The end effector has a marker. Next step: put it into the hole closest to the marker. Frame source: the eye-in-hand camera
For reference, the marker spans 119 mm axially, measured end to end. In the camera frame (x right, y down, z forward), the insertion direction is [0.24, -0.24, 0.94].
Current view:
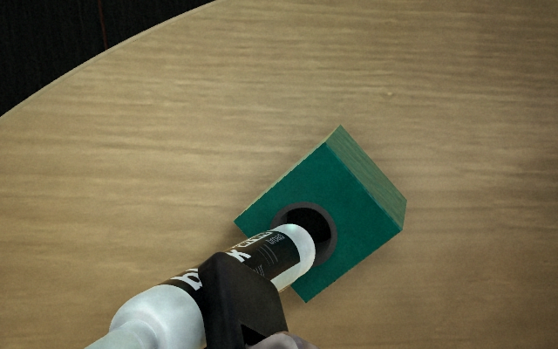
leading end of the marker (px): [289, 250]
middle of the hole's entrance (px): [302, 234]
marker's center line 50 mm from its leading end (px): [228, 286]
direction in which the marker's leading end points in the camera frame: [0.33, -0.07, 0.94]
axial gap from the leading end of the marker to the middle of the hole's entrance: 9.8 mm
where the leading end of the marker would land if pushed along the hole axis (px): [295, 240]
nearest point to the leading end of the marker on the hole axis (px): [296, 244]
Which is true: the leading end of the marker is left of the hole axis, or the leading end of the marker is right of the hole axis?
left
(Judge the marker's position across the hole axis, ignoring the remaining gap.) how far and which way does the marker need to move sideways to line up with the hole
2.3 mm right
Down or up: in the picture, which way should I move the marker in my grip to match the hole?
up
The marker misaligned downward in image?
Yes
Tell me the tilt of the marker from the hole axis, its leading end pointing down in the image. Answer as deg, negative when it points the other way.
9
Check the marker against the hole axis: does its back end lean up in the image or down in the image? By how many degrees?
up, 9 degrees
